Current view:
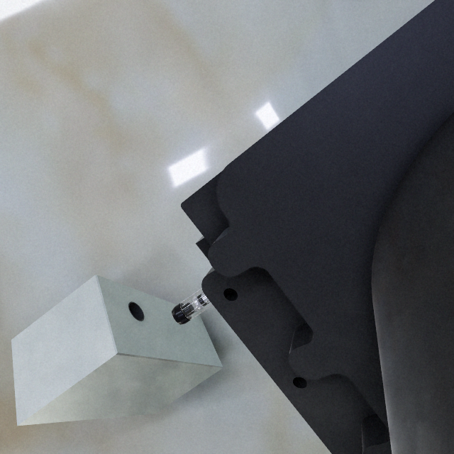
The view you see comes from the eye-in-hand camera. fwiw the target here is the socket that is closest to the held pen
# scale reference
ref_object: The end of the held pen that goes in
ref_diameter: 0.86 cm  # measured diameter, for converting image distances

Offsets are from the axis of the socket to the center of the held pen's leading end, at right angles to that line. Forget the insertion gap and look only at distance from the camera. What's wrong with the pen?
Too close to the camera.
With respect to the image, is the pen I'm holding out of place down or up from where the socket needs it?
down
